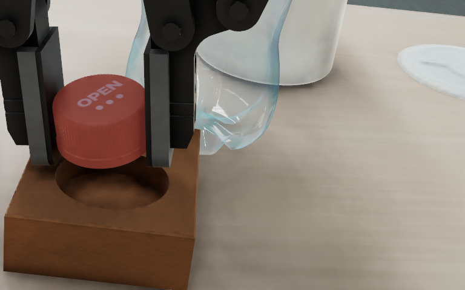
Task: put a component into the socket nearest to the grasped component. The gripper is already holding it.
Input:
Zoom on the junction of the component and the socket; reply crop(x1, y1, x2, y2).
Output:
crop(0, 20, 270, 290)
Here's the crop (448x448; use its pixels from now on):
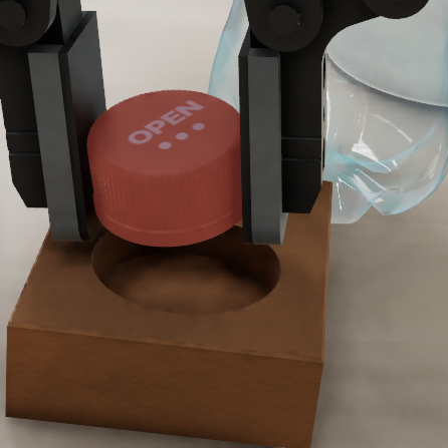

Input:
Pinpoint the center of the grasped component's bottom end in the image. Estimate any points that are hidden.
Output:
[174, 196]

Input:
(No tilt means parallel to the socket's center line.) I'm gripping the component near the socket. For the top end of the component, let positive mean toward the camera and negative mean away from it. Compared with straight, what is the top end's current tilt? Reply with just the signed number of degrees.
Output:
9

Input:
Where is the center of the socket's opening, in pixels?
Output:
[187, 261]

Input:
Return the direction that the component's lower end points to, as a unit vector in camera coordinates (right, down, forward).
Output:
[-0.01, 0.78, 0.62]

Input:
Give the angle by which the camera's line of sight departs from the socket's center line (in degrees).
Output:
58

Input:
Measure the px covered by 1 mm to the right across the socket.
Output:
5.4

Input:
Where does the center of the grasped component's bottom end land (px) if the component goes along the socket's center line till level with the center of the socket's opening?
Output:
[170, 249]

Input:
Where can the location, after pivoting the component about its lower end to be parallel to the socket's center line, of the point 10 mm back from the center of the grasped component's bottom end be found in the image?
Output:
[178, 148]

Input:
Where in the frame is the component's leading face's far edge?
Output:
[177, 150]

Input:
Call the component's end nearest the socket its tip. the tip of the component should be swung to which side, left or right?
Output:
left

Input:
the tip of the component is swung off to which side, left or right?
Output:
right

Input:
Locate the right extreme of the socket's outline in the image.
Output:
[281, 269]

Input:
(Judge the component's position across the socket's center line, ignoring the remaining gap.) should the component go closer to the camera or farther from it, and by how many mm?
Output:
closer to the camera, 4.0 mm

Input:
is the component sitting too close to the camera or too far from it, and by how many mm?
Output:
too far from the camera, 4.0 mm

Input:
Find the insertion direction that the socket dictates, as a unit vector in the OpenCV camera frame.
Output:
[-0.15, 0.87, 0.47]
